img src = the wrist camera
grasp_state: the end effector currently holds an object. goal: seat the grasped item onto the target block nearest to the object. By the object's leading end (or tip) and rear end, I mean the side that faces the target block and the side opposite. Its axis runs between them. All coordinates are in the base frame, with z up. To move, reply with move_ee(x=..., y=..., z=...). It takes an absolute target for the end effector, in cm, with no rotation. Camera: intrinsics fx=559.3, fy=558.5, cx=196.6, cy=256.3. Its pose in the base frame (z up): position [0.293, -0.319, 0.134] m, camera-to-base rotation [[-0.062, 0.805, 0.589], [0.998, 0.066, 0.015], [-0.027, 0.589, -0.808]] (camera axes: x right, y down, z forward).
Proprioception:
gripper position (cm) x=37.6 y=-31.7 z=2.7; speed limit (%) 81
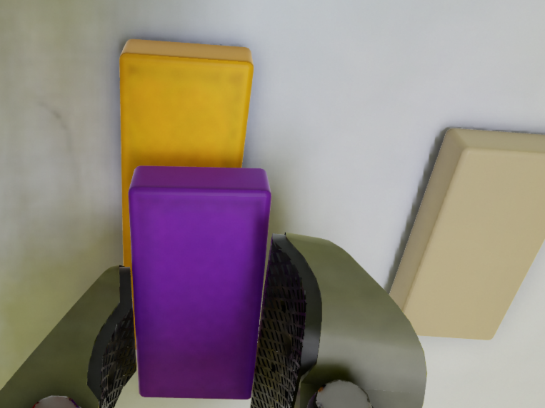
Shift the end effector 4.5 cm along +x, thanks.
move_ee(x=42.1, y=-31.7, z=2.7)
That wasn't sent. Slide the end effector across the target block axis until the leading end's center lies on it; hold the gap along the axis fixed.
move_ee(x=37.1, y=-32.3, z=2.7)
